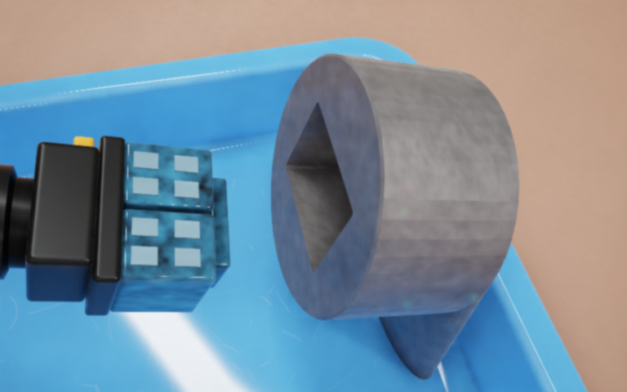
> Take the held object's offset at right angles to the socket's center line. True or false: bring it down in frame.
False

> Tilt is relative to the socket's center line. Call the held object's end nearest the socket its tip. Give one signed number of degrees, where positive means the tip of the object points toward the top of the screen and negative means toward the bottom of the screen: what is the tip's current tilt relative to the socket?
-3

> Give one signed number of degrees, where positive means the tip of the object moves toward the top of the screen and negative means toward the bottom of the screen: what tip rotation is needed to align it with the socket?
3

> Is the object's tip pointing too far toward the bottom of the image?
Yes

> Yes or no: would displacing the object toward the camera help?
No

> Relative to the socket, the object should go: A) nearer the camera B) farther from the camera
B

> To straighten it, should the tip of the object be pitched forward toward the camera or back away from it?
The tip should be pitched back away from the camera.

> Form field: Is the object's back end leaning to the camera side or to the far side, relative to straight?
The back end leans 2° to the far side.

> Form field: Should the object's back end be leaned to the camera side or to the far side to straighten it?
The back end should be leaned 2° to the camera side.
